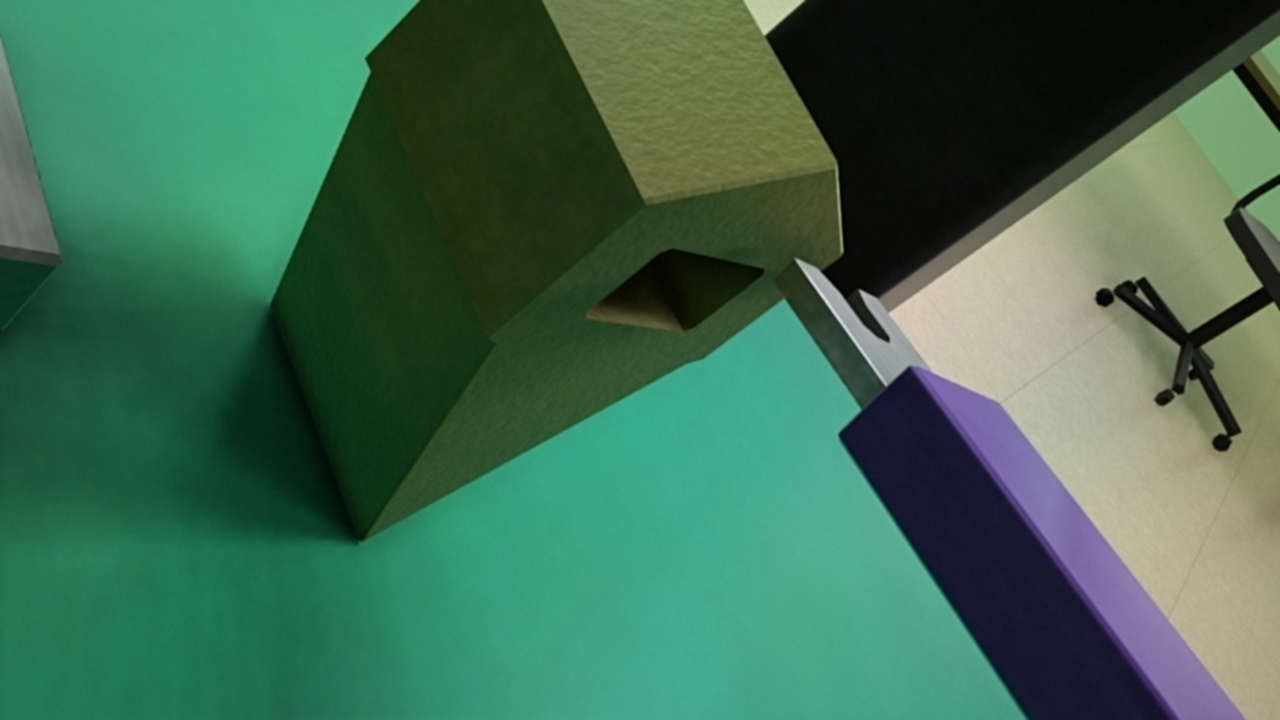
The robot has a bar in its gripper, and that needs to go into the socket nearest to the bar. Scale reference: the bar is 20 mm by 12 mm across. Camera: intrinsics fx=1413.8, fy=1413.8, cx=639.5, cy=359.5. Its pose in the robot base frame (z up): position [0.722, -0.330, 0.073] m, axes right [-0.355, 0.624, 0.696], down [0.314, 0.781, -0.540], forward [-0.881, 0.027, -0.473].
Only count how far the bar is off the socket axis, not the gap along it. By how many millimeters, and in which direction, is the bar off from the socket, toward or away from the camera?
6.5 mm away from the camera
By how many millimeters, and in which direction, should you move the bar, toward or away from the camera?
6.5 mm toward the camera
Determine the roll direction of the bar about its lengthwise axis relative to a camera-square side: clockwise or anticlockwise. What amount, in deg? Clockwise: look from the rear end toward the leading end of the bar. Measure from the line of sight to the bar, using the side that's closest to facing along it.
anticlockwise, 17°
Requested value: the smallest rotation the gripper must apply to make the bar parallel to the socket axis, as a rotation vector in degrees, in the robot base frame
[-10, 5, 11]
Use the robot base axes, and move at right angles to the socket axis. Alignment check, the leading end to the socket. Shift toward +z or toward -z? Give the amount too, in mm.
-z, 11.5 mm
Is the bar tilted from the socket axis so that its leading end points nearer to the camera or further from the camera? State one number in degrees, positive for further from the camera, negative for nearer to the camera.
+15
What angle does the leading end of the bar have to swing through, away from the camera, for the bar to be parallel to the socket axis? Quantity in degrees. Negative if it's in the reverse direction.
-15
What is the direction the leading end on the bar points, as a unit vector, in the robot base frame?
[-0.60, -0.78, -0.19]
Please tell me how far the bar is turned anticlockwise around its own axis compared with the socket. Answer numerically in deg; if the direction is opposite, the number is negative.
-1
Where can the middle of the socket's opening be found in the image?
(678, 293)
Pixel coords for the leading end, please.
(825, 289)
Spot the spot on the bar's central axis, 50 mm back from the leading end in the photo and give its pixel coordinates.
(1069, 625)
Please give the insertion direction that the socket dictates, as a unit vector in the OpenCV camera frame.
[-0.41, -0.84, 0.36]
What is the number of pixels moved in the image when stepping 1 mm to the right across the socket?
8.4
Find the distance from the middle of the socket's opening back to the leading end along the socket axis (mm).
5.8 mm
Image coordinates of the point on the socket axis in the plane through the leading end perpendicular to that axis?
(698, 334)
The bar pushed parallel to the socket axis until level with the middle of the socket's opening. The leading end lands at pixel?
(804, 249)
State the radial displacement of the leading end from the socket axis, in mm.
17.0 mm
